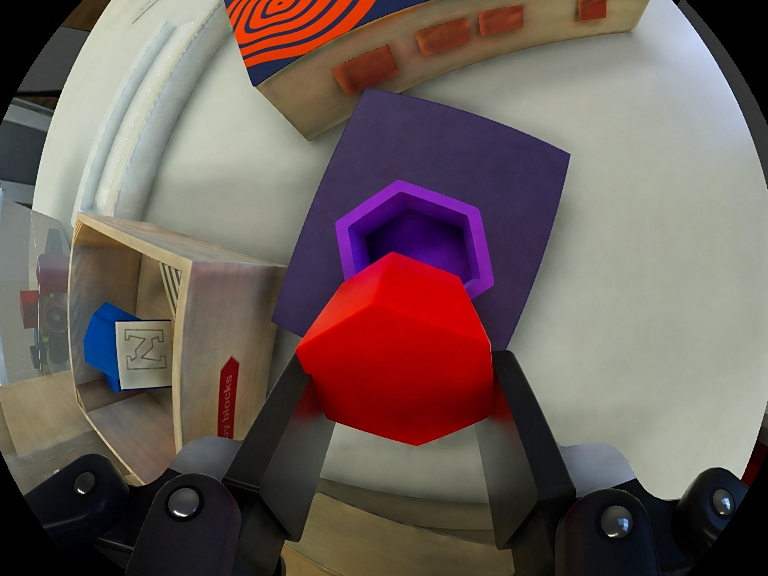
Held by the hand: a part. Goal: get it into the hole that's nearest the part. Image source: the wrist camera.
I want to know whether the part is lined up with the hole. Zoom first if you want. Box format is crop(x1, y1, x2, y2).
crop(180, 40, 600, 460)
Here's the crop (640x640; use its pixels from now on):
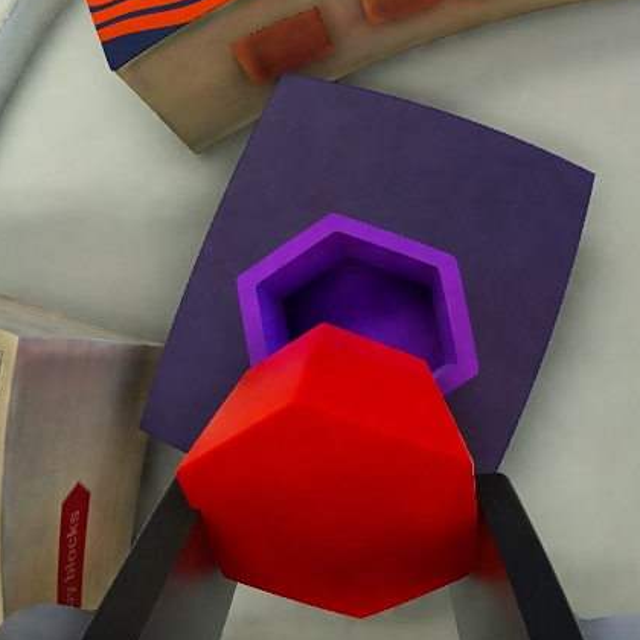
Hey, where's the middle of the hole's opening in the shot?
[354, 322]
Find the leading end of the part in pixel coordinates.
[344, 405]
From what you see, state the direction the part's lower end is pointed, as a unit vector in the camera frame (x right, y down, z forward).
[0.10, -0.33, 0.94]
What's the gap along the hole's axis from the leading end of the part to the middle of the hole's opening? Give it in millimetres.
Can't tell exactly from nearly end-on: about 0 to 9 mm. A side view would settle it.
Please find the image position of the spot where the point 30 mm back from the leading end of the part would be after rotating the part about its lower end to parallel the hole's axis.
[319, 426]
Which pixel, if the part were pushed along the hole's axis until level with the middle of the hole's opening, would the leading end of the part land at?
[347, 403]
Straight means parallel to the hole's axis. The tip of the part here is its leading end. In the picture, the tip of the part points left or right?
left
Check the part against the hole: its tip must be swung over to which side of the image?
Right
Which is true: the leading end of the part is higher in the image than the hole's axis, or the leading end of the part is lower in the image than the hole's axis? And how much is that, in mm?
Lower, 17 mm
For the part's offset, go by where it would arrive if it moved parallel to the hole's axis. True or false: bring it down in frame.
False
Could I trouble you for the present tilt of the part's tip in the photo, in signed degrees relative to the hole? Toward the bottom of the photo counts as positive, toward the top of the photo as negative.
-18°
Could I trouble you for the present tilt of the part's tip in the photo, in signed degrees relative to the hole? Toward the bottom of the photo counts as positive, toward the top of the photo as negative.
-18°
